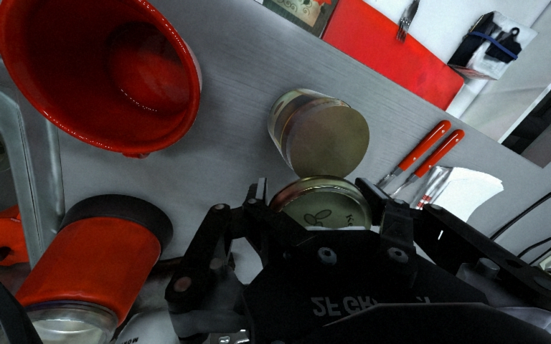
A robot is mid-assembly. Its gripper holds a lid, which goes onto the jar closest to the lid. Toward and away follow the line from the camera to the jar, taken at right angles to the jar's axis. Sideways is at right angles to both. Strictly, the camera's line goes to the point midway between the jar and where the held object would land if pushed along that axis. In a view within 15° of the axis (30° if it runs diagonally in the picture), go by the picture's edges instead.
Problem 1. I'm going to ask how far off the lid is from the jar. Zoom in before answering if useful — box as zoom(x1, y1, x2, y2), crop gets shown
zoom(150, 100, 390, 340)
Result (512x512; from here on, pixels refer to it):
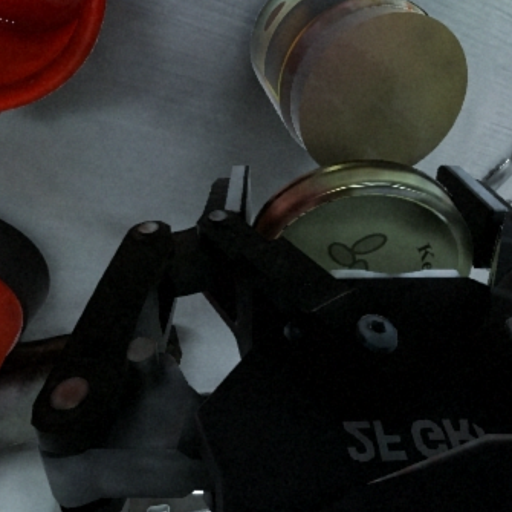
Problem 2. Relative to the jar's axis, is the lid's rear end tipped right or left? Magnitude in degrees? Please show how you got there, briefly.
Leading end at [353, 252]
10 mm back along its center line: [359, 273]
If it were straight, that would be at [365, 273]
The difference has a component of 4.4 px left
At about 3.02 px/mm, that's 4.4 / 3.02 = 1.5 mm
Its rear end leans asin(1.5 / 10) = 9° that way, so its leading end points right
Final answer: left, 9 deg
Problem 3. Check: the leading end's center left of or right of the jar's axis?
left
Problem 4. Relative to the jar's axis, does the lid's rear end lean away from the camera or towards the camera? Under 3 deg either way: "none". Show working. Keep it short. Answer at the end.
Leading end at [353, 252]
10 mm back along its center line: [359, 273]
If it were straight, that would be at [365, 273]
The difference has a component of 2.8 px towards the camera
At about 2.04 px/mm, that's 2.8 / 2.04 = 1.4 mm
Its rear end leans asin(1.4 / 10) = 8° that way, so its leading end points away from the camera
Final answer: towards
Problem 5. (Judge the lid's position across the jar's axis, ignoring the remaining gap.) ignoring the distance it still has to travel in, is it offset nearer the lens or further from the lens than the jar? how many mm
further from the lens, 18.8 mm
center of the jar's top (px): [385, 105]
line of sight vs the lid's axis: 44 deg
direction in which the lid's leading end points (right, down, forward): [-0.02, -0.48, 0.87]
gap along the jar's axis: 31.0 mm
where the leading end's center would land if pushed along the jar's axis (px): [323, 199]
